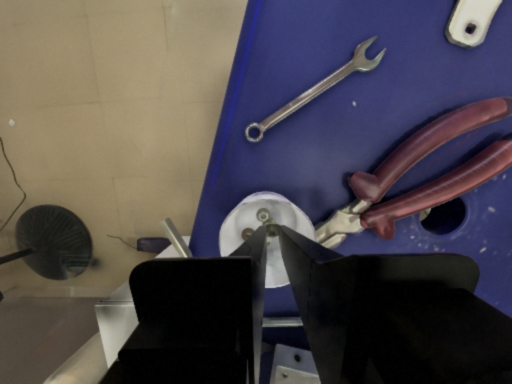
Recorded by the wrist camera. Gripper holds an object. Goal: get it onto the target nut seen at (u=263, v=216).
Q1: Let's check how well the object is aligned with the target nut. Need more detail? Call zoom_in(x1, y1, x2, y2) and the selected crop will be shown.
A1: zoom_in(230, 180, 330, 280)
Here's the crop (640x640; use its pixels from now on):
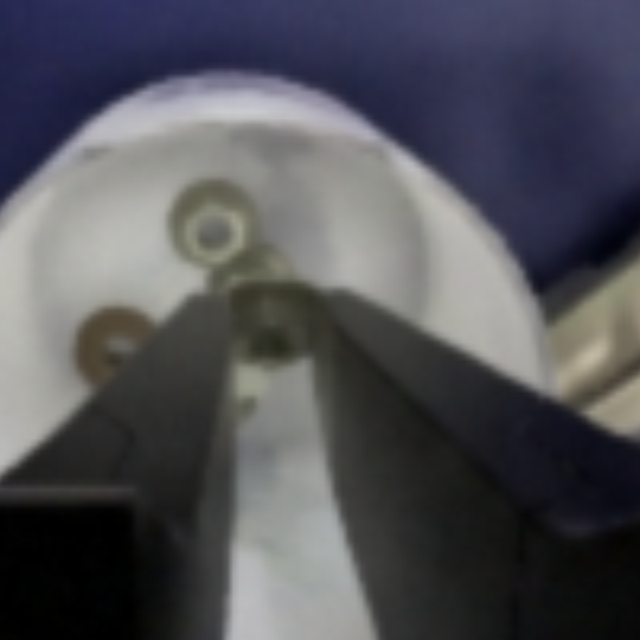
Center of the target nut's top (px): (214, 234)
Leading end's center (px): (266, 306)
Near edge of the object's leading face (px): (264, 273)
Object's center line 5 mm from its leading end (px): (270, 346)
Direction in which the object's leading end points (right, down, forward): [-0.01, -0.71, 0.70]
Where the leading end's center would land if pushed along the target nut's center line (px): (254, 227)
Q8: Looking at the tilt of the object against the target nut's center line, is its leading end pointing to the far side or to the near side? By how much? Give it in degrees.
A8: Unclear from this view: probably between 43° to the near side and 1° to the near side. A closer look or another angle would help.
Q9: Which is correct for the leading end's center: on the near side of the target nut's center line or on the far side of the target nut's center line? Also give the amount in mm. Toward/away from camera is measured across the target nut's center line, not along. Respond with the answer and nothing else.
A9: Near side, 0.6 mm
